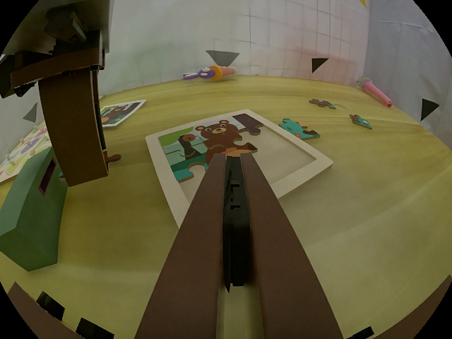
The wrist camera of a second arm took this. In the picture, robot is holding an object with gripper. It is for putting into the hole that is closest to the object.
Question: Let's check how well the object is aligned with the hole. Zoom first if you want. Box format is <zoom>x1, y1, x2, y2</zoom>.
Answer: <zoom>10, 90, 150, 230</zoom>
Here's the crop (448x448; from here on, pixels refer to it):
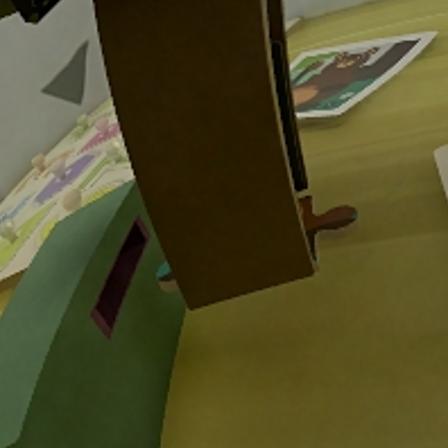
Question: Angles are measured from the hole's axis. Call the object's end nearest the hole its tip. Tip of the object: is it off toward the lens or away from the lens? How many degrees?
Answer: Toward the lens, 9°
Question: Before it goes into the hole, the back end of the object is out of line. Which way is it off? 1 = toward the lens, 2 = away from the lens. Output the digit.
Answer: 2
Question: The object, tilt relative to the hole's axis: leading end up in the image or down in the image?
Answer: up
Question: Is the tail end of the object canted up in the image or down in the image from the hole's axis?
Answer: down
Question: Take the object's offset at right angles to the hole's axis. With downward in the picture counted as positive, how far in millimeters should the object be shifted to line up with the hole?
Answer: -5.0 mm
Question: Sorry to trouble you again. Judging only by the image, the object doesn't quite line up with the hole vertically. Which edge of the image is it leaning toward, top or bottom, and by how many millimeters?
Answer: Bottom, 5.0 mm
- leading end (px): [158, 278]
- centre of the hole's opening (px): [123, 270]
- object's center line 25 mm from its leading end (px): [254, 247]
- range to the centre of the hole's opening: 14.1 cm
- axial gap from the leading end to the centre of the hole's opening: 8.3 mm
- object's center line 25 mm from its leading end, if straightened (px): [247, 237]
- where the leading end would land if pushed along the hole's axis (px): [133, 290]
